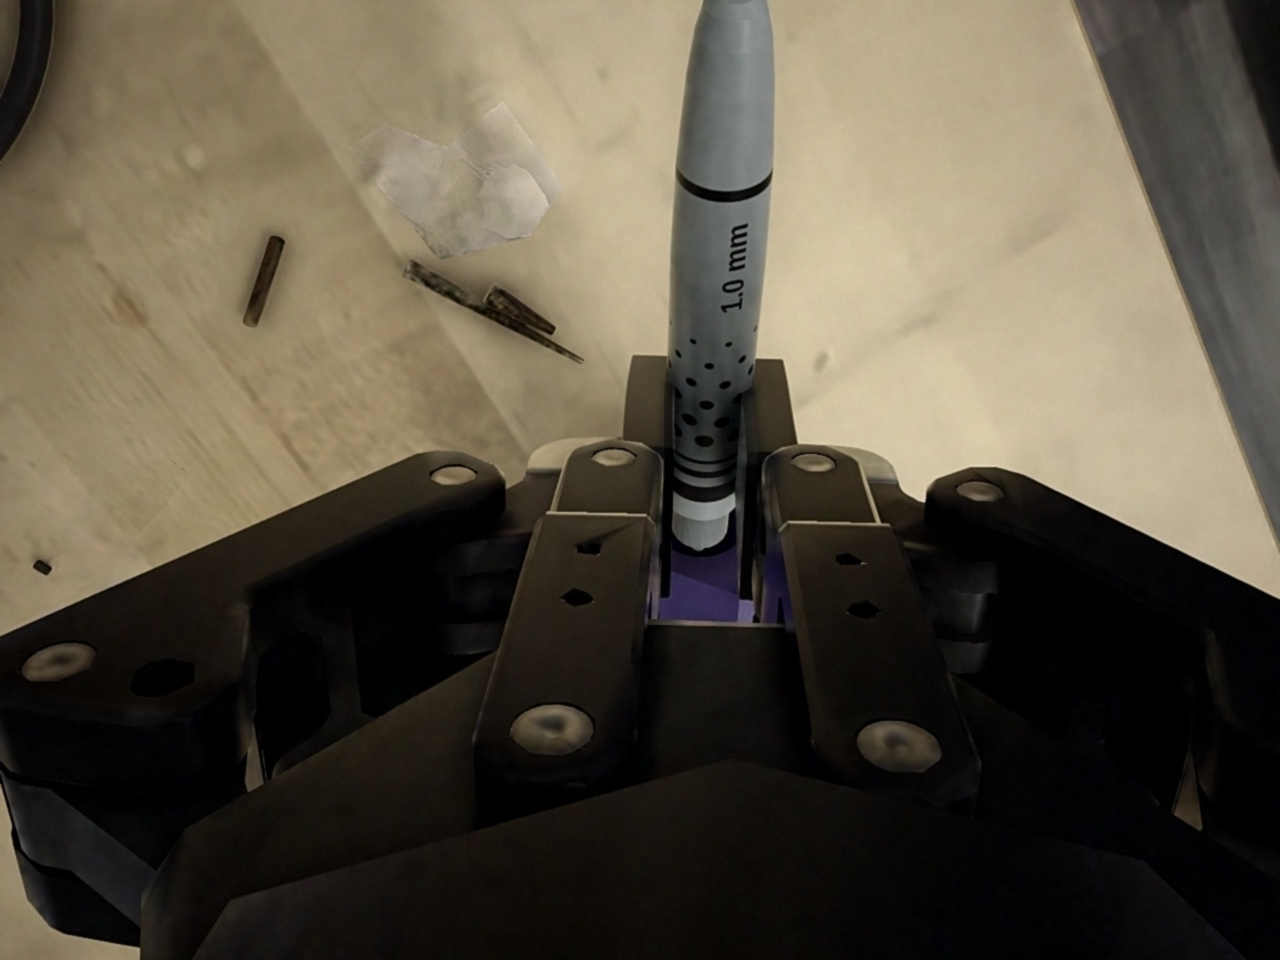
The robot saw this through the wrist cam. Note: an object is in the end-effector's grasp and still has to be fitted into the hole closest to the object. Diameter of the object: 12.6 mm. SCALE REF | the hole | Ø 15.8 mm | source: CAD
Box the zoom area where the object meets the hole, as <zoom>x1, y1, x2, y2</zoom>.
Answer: <zoom>550, 290, 920, 660</zoom>
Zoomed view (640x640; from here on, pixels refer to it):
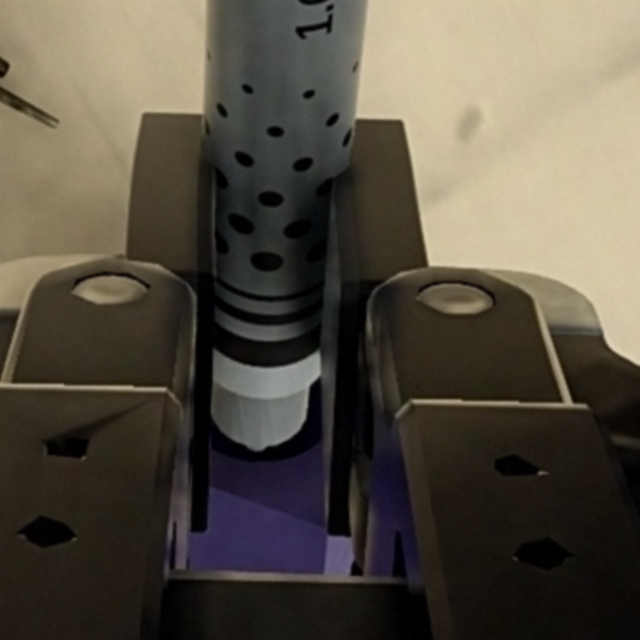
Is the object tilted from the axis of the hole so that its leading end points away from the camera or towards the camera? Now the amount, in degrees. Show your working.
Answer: If it were straight, the object would be seen about 45° from end-on
It's seen about 34° from end-on
Its tail end leans 45 - 34 = 11° towards the camera, so its leading end points away from the camera
=> away, 11°
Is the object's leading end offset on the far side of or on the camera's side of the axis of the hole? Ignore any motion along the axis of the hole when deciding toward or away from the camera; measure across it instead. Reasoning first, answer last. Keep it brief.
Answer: Leading end at (256, 444), hole at (257, 407)
Gap along the axis ≈ 2.3 mm
Pushed straight in, it lands at (255, 460)
Its miss has a component of 53.1 px towards the camera
Scale that way ≈ 6.86 px/mm
Offset = 53.1 / 6.86 = 7.7 mm
=> camera's side
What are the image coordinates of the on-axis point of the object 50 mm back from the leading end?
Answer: (278, 97)
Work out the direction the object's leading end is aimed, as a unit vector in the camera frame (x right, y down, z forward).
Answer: [0.00, 0.61, 0.79]
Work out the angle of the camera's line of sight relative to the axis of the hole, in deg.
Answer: 46°
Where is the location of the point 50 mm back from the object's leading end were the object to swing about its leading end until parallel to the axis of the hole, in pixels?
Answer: (283, 25)
